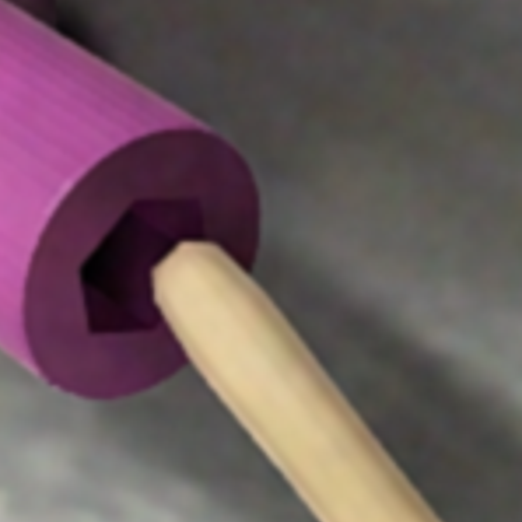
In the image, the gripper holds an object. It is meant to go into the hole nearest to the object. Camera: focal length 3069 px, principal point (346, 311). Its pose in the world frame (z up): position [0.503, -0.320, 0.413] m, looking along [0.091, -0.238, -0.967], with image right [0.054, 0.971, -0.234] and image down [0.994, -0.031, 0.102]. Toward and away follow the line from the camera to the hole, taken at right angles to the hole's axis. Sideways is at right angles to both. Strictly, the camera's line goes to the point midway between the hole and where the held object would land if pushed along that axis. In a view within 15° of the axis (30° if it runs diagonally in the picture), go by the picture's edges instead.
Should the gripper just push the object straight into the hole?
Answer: Not yet. Tilt the object's tail end 13° up in the image and 2° farther from the camera, pivoting on its leading end. Then guide it straight in.
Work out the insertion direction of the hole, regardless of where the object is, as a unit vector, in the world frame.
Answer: [-0.40, -0.76, -0.51]
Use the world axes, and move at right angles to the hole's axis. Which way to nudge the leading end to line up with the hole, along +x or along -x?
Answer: +x
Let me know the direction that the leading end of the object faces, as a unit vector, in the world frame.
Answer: [-0.55, -0.61, -0.58]
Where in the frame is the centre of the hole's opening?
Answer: (144, 265)
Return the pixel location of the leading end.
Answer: (177, 262)
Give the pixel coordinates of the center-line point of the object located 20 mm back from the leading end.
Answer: (308, 429)
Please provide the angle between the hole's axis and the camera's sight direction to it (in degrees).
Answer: 47°
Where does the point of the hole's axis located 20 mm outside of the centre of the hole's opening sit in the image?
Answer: (320, 386)
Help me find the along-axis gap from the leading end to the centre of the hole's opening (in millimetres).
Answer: 2 mm
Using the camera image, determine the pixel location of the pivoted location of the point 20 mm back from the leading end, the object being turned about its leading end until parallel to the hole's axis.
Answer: (355, 382)
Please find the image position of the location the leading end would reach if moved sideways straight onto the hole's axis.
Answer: (157, 274)
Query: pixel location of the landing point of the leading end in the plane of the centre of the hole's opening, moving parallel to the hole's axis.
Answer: (164, 253)
